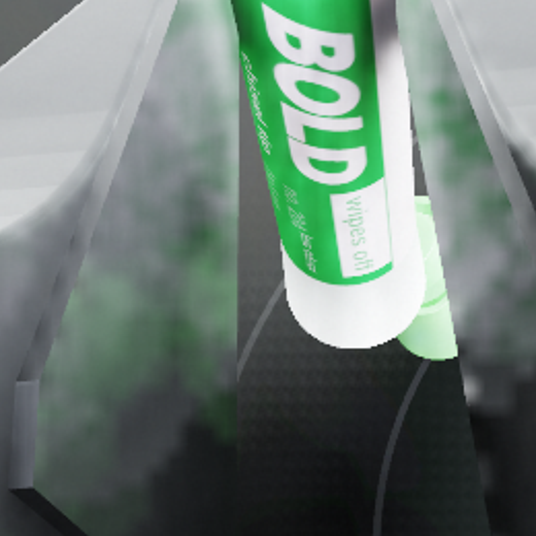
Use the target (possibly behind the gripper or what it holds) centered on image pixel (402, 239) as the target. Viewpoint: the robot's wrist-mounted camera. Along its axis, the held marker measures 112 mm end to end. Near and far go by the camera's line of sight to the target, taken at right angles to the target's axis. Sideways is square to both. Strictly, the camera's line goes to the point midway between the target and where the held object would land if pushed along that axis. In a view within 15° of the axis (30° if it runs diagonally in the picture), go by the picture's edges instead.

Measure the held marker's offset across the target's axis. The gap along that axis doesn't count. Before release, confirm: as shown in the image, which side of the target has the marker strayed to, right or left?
Left
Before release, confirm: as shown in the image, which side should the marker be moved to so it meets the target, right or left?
Right
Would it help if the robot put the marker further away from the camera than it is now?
Yes
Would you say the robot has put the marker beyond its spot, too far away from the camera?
No
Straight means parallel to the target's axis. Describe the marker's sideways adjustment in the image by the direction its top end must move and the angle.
Left, 10°
